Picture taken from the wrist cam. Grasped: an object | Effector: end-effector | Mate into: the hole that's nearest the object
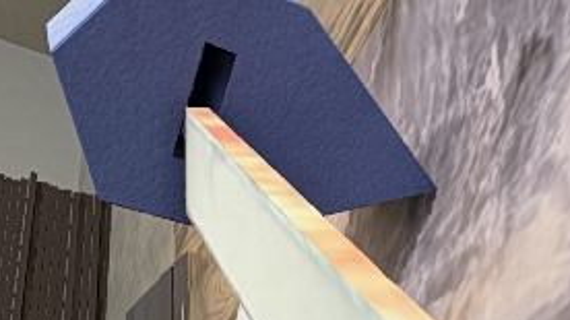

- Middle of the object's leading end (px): [196, 161]
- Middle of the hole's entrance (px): [203, 106]
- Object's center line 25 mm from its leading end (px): [217, 188]
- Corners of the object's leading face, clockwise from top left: [185, 106], [208, 108], [207, 212], [185, 212]
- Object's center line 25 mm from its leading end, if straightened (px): [215, 190]
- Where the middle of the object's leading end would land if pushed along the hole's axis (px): [195, 160]
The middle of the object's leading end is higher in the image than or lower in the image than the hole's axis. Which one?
Lower
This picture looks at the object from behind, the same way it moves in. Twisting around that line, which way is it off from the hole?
Counterclockwise.
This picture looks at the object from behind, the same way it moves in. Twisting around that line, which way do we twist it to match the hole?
Clockwise.
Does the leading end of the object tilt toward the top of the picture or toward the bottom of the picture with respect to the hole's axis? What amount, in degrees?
1 deg down
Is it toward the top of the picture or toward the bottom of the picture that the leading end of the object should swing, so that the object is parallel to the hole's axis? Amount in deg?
1 deg up
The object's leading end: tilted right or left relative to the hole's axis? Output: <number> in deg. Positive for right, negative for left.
-1
